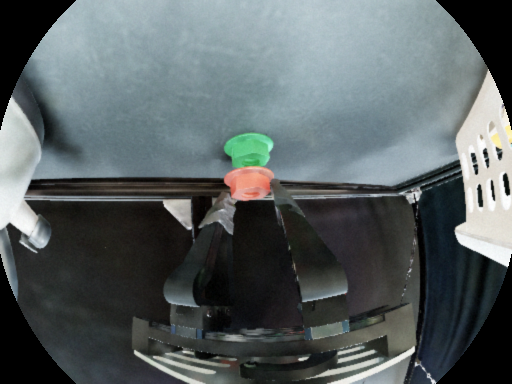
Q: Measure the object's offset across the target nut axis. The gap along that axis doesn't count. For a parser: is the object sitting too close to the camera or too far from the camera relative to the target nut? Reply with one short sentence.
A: It is too far from the camera.

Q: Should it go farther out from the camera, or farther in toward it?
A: Farther in toward the camera, 6.4 mm.

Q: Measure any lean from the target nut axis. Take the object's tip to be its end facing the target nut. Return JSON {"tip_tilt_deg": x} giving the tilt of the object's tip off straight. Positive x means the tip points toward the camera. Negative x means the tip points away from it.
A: {"tip_tilt_deg": -5}

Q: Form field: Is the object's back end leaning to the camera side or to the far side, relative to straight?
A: The back end leans 5° to the camera side.

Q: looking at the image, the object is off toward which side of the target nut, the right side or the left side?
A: the left side

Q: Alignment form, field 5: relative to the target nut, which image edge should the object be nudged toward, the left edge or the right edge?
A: Right edge

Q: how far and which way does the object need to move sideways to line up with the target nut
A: 2.2 mm right
